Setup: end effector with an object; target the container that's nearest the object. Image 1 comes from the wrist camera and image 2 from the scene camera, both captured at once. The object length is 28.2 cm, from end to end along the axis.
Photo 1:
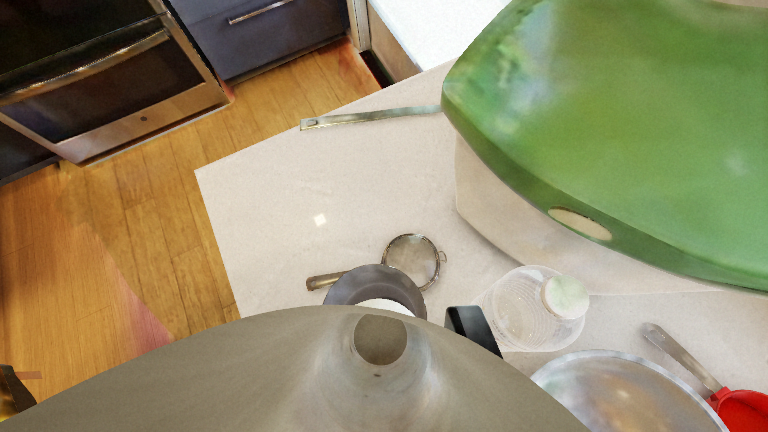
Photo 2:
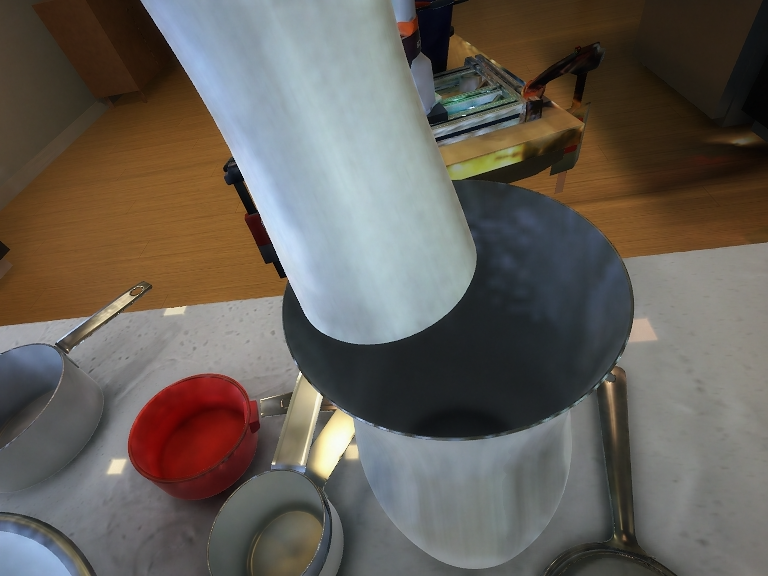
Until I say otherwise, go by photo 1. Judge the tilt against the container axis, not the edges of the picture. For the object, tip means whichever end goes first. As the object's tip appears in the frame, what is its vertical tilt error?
Tip tilted up
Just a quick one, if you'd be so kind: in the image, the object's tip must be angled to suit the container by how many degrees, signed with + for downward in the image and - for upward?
+6°
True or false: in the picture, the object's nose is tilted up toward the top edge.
True
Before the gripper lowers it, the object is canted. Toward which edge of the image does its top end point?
Right
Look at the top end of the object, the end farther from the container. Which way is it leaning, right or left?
Right
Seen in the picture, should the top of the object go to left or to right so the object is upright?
left
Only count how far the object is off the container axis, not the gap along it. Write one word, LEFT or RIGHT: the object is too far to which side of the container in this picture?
RIGHT
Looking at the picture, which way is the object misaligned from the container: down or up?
Down
